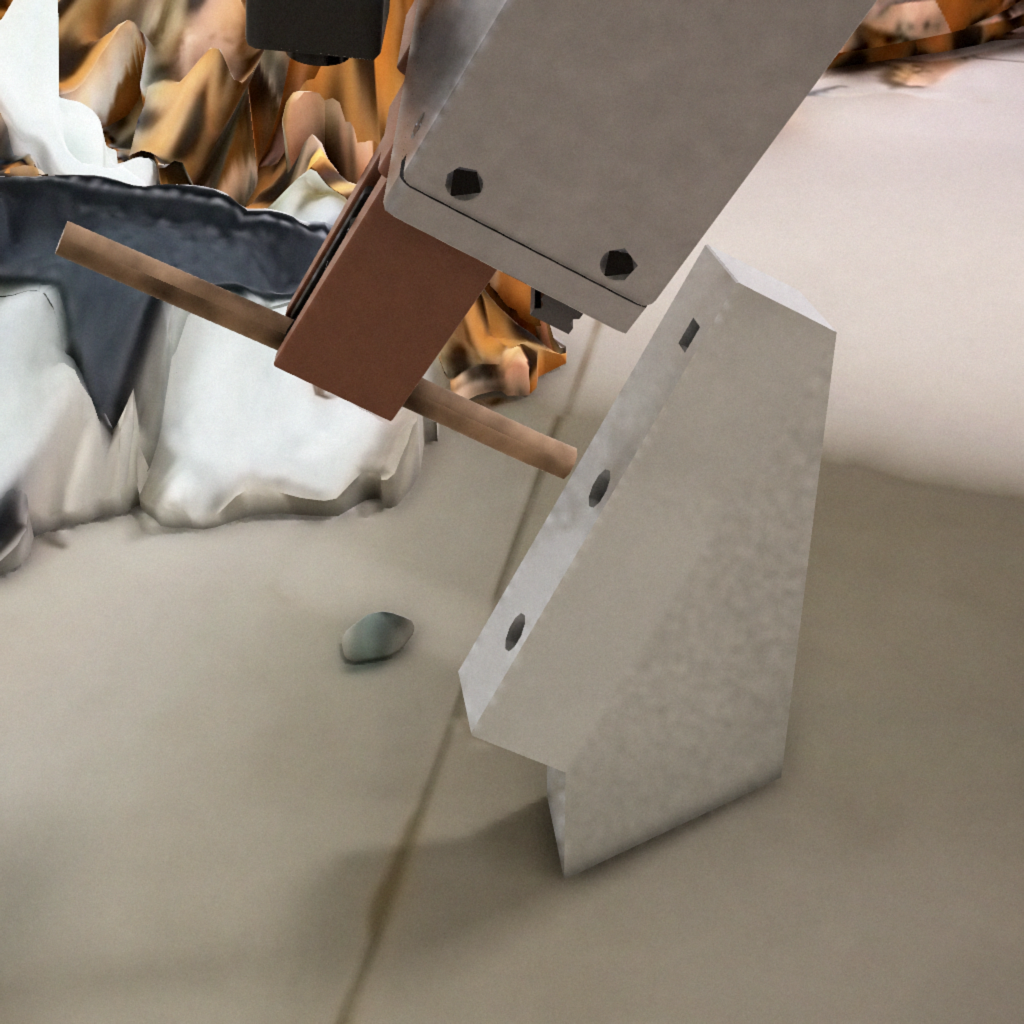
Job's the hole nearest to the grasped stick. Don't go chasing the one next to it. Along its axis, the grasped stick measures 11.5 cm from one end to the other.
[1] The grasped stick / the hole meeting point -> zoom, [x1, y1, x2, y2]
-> [460, 320, 690, 550]
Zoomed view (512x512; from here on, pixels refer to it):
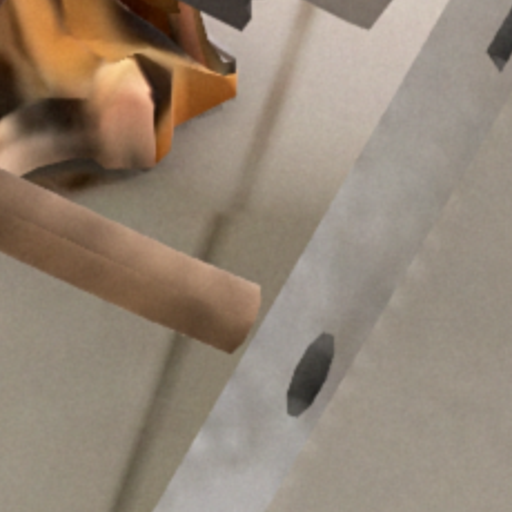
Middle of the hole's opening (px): [310, 374]
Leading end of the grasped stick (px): [243, 319]
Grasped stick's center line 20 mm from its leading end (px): [60, 238]
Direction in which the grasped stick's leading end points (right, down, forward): [0.88, 0.38, 0.28]
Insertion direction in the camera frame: [0.87, 0.38, 0.30]
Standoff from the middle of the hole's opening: 9.1 mm
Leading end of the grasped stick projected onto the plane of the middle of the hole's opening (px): [323, 356]
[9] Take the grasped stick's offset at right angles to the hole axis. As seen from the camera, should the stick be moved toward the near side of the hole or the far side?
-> far
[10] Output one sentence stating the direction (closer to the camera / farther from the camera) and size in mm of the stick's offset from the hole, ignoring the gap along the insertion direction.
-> The stick is 1.4 mm closer to the camera.
